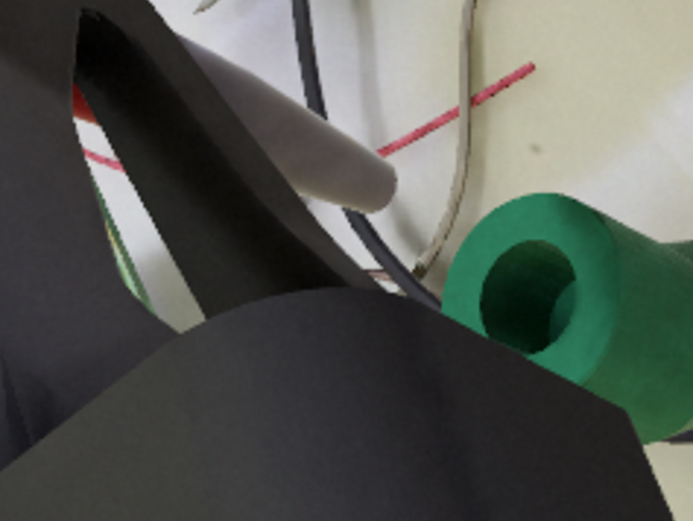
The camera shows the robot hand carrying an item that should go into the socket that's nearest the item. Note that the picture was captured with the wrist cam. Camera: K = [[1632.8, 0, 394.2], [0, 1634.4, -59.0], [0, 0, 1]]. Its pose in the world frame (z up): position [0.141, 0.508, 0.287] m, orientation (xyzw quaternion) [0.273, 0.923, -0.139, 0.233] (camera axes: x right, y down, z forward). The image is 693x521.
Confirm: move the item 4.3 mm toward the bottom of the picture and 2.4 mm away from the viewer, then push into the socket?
Not yet. Tilt the item's rear end 4.2° away from the viewer, pivoting on its leading end. Then make that move, and slide it straight in.
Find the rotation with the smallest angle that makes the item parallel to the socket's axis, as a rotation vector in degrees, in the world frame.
[3, 2, 1]
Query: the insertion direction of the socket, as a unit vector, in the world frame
[0.01, 0.32, -0.95]
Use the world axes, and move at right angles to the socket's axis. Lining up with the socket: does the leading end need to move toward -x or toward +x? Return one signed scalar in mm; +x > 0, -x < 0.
4.8
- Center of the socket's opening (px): [527, 297]
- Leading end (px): [375, 186]
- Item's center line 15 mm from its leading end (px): [288, 147]
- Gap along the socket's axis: 35.1 mm
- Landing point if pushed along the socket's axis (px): [556, 270]
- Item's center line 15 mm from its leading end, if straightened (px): [281, 143]
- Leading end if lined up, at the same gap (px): [343, 217]
